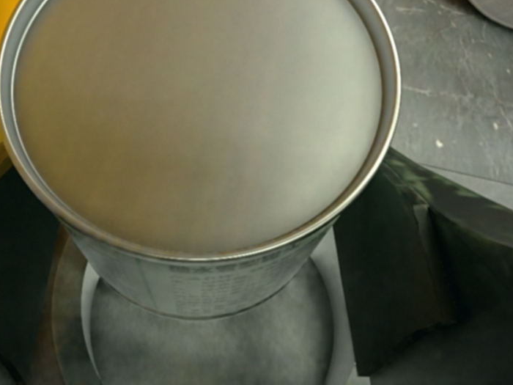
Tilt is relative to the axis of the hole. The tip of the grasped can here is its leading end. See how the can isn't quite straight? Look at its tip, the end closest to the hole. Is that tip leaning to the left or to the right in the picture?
Right
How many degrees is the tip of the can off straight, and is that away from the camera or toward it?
5°, away from the camera
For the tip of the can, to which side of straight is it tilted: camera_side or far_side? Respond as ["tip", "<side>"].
["tip", "far_side"]
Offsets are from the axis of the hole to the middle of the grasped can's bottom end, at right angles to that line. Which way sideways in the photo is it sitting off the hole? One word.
left
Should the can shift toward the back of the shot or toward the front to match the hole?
Toward the front
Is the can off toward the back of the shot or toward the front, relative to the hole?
Toward the back
